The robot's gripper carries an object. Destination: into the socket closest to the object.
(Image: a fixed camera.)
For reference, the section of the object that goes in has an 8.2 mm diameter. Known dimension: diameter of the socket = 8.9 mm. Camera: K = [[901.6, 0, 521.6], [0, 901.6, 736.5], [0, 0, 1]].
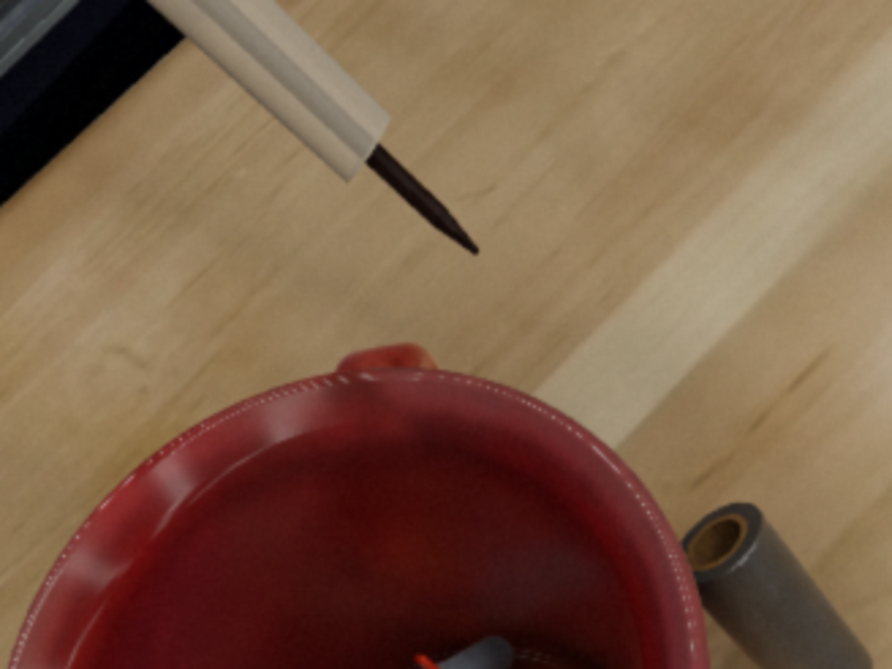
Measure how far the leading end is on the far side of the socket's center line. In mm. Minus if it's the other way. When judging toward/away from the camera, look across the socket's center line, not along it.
-2.0
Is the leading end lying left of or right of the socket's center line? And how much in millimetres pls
right, 0.2 mm
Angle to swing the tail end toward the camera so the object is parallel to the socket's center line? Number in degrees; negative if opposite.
-2
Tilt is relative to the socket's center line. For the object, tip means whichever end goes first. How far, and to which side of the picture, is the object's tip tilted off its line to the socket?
7° to the right
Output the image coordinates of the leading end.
(477, 252)
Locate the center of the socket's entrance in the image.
(715, 542)
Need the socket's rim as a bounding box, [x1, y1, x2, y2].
[691, 519, 741, 565]
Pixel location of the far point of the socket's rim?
(705, 530)
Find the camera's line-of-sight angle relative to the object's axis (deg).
77 degrees
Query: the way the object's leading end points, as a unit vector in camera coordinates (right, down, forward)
[0.73, 0.43, 0.53]
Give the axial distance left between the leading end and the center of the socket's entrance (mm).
55.3 mm
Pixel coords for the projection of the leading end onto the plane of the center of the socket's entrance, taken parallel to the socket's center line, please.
(721, 547)
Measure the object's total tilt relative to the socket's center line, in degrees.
7 degrees
